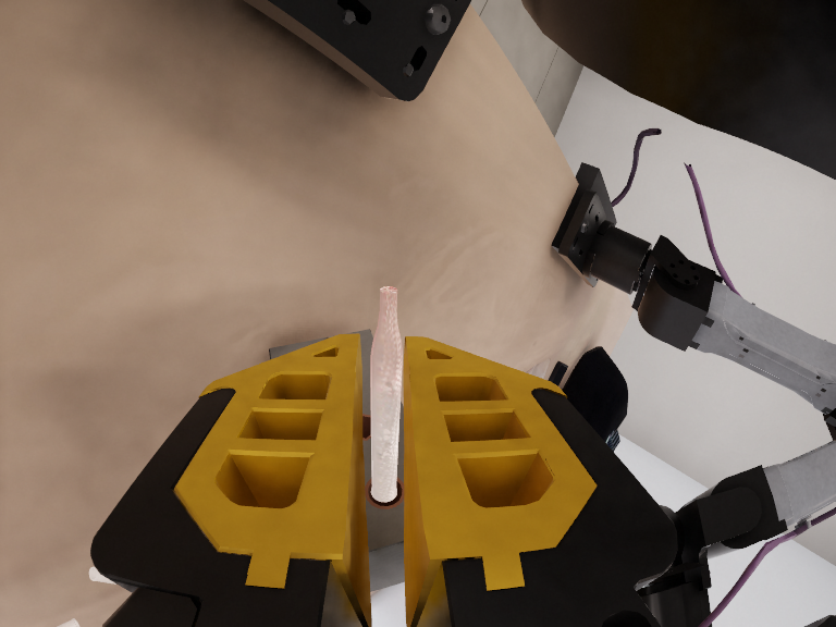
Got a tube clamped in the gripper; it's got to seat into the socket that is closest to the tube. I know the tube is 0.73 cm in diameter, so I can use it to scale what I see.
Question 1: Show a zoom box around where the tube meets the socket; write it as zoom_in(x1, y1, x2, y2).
zoom_in(300, 430, 480, 610)
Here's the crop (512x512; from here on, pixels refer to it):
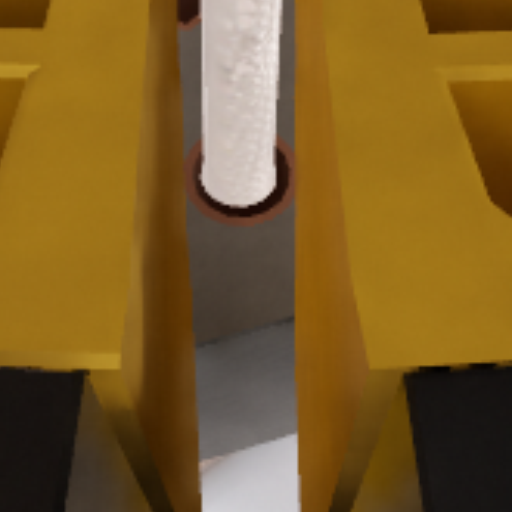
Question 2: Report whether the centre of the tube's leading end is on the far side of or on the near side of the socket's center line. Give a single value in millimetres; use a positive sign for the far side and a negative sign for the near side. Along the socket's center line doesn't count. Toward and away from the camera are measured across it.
-8
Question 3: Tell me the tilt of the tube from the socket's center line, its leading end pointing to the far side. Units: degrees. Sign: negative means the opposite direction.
-10
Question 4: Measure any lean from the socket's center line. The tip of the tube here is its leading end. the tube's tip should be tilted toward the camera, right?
no
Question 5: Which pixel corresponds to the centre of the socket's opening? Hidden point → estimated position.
[241, 174]
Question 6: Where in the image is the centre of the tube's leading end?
[238, 176]
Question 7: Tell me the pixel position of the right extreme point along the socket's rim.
[290, 173]
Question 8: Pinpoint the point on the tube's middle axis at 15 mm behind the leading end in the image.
[240, 78]
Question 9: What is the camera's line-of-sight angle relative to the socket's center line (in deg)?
27
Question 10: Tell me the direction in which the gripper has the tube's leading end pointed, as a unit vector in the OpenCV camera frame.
[-0.06, 0.88, 0.48]
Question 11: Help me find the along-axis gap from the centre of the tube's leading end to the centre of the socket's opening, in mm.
15
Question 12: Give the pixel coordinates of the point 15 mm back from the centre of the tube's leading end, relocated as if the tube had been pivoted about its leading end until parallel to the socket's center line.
[236, 101]
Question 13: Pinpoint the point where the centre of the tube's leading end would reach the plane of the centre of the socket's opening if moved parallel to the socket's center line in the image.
[240, 235]
